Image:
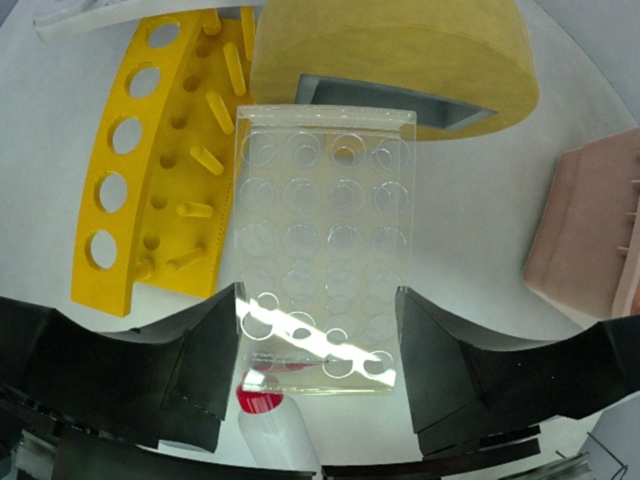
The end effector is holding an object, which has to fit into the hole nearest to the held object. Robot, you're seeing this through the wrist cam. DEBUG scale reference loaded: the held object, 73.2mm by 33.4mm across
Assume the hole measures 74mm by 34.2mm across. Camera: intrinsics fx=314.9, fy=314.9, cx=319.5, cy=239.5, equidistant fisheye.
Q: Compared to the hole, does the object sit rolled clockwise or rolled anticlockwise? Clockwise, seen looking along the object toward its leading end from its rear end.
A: anticlockwise
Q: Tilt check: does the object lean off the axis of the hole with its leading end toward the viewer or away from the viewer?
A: toward
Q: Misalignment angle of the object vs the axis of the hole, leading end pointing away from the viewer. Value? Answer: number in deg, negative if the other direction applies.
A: -5.4
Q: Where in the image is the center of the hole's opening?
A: (394, 106)
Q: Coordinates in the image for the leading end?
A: (326, 114)
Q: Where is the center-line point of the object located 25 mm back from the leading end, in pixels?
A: (324, 168)
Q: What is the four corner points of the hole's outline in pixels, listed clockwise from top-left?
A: (319, 79), (482, 110), (445, 128), (308, 108)
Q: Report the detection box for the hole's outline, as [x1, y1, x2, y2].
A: [308, 79, 482, 128]
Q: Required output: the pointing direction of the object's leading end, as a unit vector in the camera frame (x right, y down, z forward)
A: [0.03, -0.99, -0.16]
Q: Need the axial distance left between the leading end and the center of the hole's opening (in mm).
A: 5.9
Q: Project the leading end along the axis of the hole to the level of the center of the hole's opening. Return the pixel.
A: (327, 102)
